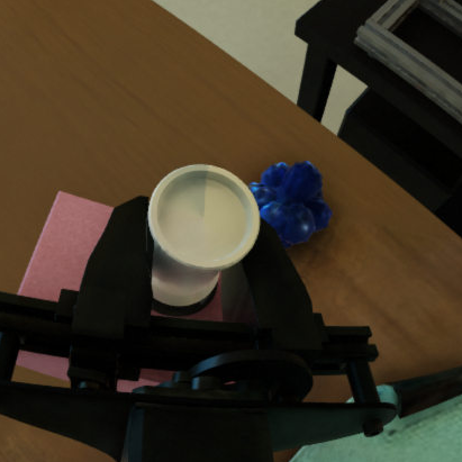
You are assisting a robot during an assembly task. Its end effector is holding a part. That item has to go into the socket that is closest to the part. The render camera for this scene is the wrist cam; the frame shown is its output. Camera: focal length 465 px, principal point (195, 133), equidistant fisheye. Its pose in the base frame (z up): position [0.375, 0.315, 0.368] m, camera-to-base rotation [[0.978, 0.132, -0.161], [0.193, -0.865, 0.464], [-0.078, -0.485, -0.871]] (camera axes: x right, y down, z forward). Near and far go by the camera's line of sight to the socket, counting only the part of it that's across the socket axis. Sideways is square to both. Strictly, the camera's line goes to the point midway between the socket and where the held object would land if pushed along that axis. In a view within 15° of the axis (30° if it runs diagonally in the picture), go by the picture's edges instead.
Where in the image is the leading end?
(178, 265)

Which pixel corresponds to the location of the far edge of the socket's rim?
(188, 243)

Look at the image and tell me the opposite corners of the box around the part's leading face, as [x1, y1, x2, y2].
[136, 226, 218, 306]

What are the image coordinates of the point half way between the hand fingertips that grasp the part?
(187, 237)

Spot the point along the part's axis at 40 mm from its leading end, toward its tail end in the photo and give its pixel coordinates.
(199, 227)

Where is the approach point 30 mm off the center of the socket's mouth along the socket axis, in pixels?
(196, 228)

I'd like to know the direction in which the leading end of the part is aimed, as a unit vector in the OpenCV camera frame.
[-0.18, 0.52, 0.84]

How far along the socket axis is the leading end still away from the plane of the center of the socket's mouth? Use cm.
0.56 cm

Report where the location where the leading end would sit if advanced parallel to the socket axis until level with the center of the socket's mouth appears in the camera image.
(174, 272)

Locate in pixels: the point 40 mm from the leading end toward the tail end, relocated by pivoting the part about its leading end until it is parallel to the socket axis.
(212, 198)

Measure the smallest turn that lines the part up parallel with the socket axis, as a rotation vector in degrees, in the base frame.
[-14, 4, 3]

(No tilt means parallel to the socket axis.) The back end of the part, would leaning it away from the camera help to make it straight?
Yes

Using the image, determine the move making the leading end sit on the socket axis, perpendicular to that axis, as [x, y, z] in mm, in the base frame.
[-0.3, -0.4, 0.3]

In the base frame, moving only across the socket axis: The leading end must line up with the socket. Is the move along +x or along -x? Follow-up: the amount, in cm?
-x, 0.03 cm
